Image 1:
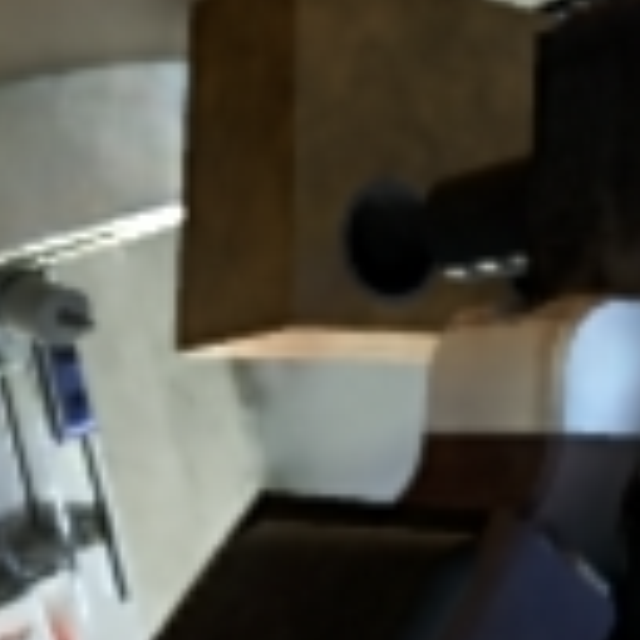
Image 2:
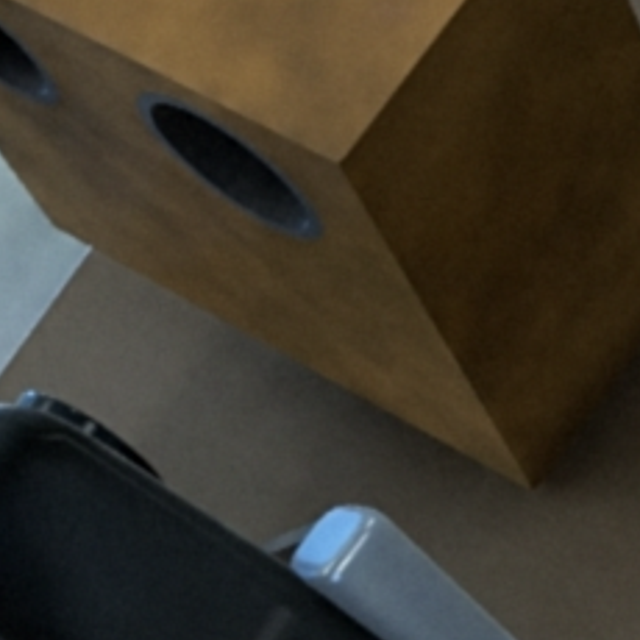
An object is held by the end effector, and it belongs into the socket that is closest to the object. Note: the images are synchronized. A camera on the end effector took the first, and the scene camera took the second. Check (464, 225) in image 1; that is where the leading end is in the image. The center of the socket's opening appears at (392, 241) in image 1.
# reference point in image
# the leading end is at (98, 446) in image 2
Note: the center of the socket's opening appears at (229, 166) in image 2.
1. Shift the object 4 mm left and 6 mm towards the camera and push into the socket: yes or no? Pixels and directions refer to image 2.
No. That move goes the wrong way. Tilt the object's tail end 4° away from the camera, pivoting on its leading end. Move the object 4 mm left and 6 mm away from the camera. Then guide it straight in.
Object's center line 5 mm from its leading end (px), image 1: (492, 219)
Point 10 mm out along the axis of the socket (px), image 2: (141, 279)
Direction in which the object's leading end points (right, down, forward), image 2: [0.57, -0.78, 0.27]
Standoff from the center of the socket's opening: 22 mm
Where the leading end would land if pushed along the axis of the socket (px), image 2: (295, 188)
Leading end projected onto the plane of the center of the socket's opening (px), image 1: (344, 257)

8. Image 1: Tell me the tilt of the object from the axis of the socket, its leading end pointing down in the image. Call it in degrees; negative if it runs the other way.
-1
